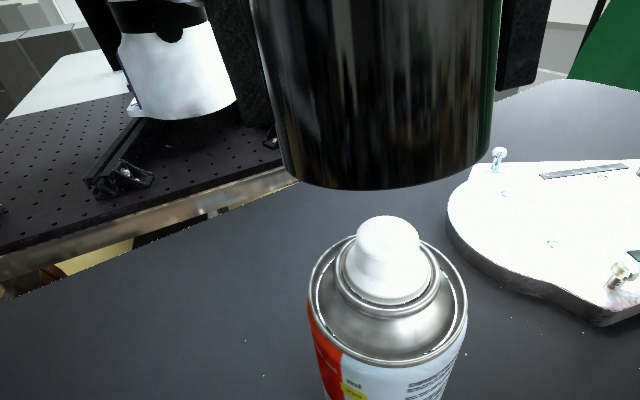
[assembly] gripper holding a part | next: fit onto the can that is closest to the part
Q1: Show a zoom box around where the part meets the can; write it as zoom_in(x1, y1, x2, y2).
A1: zoom_in(150, 0, 530, 380)
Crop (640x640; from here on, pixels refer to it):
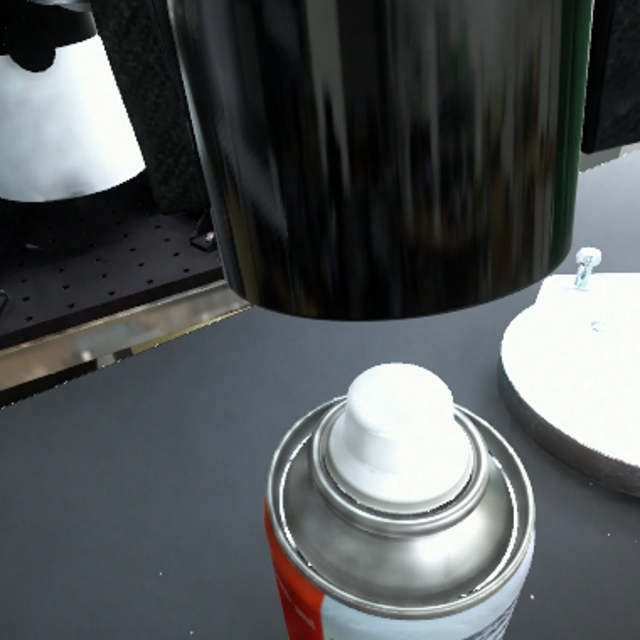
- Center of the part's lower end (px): [385, 242]
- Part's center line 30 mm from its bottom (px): [370, 29]
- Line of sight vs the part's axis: 69.4°
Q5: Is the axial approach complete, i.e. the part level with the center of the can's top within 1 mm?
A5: No
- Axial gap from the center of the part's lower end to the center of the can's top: 21.3 mm
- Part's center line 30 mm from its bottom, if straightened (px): [391, 29]
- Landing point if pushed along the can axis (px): [383, 344]
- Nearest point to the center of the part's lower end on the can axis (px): [405, 288]
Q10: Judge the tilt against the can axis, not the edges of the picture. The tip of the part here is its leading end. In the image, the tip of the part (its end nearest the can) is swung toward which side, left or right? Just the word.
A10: right
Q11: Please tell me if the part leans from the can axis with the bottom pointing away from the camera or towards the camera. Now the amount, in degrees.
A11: Towards, 8.2°
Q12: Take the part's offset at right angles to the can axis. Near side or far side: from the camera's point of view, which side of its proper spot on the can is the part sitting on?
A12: Far side
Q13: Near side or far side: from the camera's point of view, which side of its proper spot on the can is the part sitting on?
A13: Far side
